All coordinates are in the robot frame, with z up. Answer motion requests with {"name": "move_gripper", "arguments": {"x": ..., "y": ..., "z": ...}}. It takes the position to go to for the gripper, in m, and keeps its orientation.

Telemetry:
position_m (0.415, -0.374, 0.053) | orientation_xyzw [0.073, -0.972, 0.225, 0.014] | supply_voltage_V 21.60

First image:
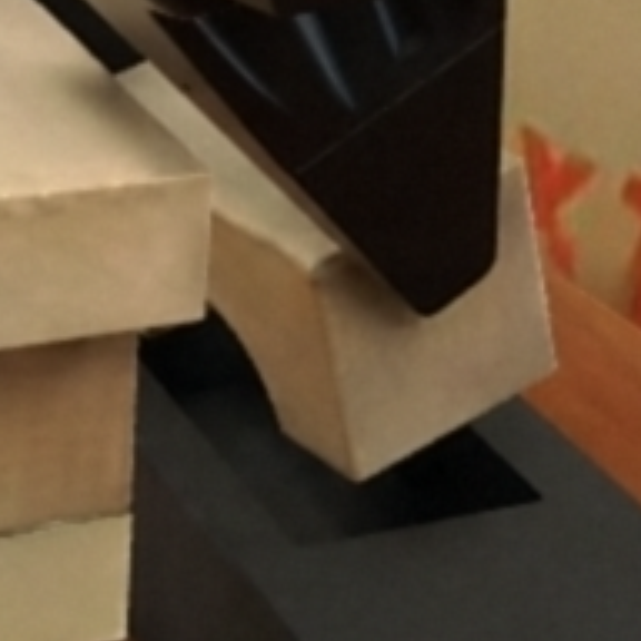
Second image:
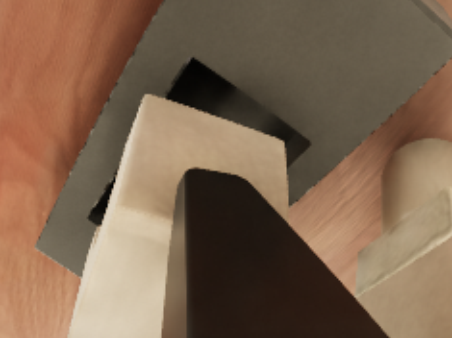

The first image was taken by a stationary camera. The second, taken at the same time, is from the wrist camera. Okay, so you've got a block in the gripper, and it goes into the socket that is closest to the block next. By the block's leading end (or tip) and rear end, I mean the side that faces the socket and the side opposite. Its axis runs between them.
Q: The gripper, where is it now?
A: (0.415, -0.374, 0.053)

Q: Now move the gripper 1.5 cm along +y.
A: {"name": "move_gripper", "arguments": {"x": 0.415, "y": -0.359, "z": 0.053}}
